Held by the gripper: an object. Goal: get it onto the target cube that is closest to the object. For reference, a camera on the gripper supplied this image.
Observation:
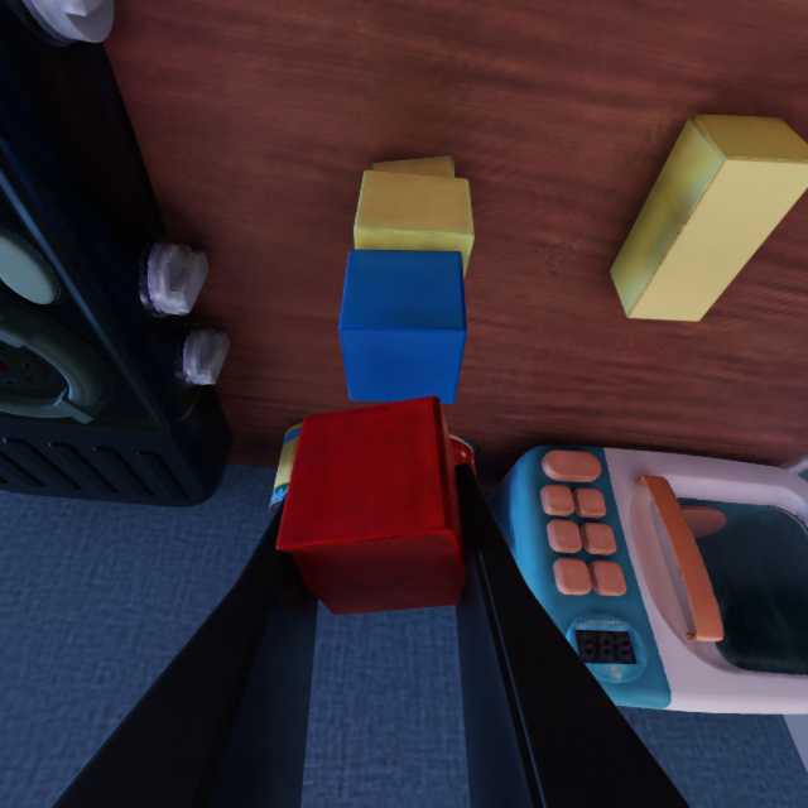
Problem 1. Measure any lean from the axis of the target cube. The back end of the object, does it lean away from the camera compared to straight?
No

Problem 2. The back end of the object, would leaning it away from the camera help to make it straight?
Yes

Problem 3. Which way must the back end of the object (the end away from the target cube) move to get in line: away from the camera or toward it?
Away from the camera

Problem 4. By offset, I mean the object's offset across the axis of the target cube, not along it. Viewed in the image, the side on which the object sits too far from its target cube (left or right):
Left

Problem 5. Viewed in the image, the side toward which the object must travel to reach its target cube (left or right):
Right

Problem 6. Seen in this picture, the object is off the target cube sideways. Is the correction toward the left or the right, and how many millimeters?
Toward the right, 2.7 mm

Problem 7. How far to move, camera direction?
3.2 mm toward the camera.

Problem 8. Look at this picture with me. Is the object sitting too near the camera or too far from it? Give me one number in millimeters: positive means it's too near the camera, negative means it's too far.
-3.2 mm

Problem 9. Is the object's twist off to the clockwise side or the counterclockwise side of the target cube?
counterclockwise

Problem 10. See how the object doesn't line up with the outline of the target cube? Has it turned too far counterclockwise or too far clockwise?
counterclockwise

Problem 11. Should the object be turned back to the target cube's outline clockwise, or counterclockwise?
clockwise

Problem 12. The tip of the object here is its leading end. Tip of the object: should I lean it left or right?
Right.

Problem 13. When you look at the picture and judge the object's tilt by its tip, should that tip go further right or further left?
The tip should go further right.

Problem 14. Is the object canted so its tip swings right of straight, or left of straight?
Left

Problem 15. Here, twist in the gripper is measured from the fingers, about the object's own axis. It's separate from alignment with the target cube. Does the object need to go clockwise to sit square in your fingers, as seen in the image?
Yes

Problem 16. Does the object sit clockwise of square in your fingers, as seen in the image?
No
